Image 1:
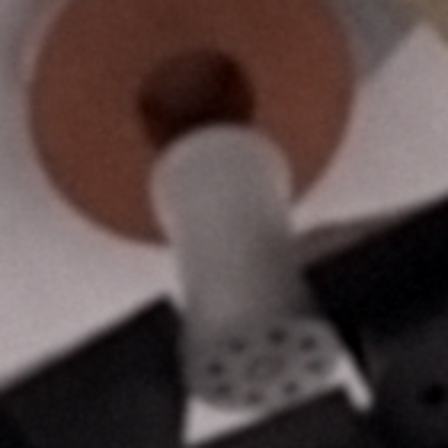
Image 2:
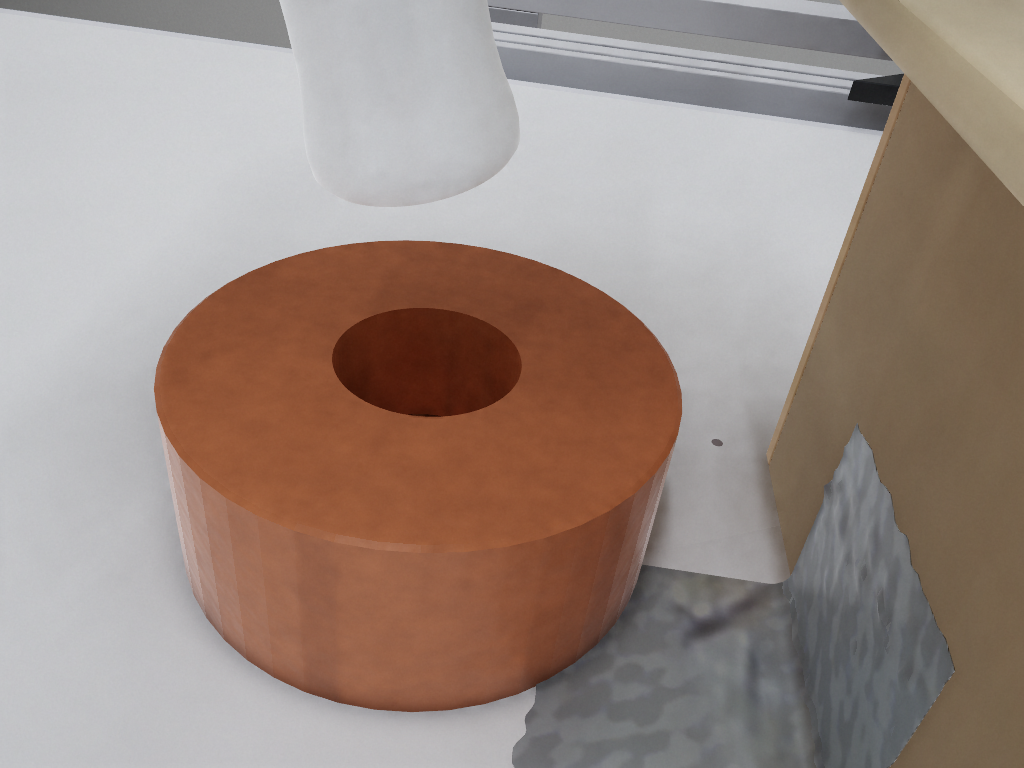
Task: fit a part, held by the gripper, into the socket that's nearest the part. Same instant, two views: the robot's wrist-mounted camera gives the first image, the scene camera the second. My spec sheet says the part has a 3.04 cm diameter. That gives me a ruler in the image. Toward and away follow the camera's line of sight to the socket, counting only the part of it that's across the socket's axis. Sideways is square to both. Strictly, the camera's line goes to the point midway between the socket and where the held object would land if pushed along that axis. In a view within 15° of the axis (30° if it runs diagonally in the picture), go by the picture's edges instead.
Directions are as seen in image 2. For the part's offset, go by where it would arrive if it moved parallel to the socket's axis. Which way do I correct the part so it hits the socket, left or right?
right
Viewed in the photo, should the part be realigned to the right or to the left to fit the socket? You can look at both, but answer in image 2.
Right
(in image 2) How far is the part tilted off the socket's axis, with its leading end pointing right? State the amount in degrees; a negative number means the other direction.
12.8
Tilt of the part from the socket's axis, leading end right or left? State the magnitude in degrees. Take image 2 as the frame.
12.8 deg right
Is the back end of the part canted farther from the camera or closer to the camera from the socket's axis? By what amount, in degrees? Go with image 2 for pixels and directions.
5.4 deg closer
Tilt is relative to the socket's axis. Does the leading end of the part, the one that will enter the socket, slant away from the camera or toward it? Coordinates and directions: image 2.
away
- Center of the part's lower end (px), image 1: (218, 176)
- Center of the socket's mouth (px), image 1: (196, 106)
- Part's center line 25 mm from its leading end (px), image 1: (237, 255)
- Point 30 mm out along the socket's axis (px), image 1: (221, 156)
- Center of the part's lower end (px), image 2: (417, 156)
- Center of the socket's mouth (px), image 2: (428, 357)
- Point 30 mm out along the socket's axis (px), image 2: (436, 192)
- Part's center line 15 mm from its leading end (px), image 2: (396, 53)
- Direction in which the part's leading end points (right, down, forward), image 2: [0.12, 0.73, 0.67]
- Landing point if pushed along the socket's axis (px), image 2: (410, 356)
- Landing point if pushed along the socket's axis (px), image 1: (190, 115)
